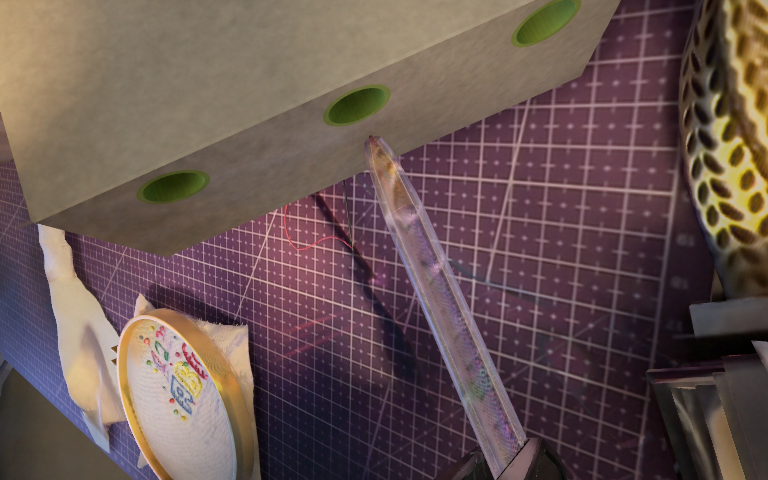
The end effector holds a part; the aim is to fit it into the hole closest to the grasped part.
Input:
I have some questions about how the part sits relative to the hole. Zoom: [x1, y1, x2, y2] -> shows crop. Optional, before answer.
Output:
[260, 0, 490, 230]
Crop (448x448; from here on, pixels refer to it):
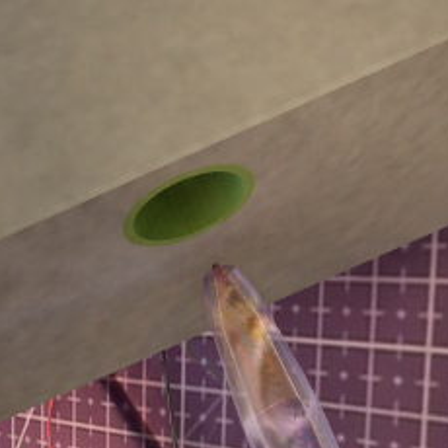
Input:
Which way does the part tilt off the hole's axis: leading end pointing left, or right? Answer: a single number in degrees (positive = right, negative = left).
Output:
0
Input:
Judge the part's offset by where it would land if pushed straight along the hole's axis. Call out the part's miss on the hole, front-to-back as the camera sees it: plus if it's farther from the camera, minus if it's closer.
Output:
+10 mm
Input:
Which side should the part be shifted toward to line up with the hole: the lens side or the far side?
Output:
the lens side
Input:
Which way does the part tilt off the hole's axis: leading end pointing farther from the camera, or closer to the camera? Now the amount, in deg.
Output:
0°
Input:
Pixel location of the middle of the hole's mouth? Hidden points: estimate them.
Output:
x=189, y=207
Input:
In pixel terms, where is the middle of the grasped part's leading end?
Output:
x=214, y=264
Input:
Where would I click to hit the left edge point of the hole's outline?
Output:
x=134, y=232
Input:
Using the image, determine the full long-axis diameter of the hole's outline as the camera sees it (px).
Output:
120 px
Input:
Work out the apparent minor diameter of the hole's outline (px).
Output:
53 px
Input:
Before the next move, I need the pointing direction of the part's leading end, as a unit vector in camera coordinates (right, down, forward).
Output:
[-0.38, -0.90, 0.19]
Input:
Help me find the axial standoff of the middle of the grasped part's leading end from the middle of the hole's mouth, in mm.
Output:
2 mm
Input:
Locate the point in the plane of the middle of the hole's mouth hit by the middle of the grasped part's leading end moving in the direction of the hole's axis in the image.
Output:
x=206, y=245
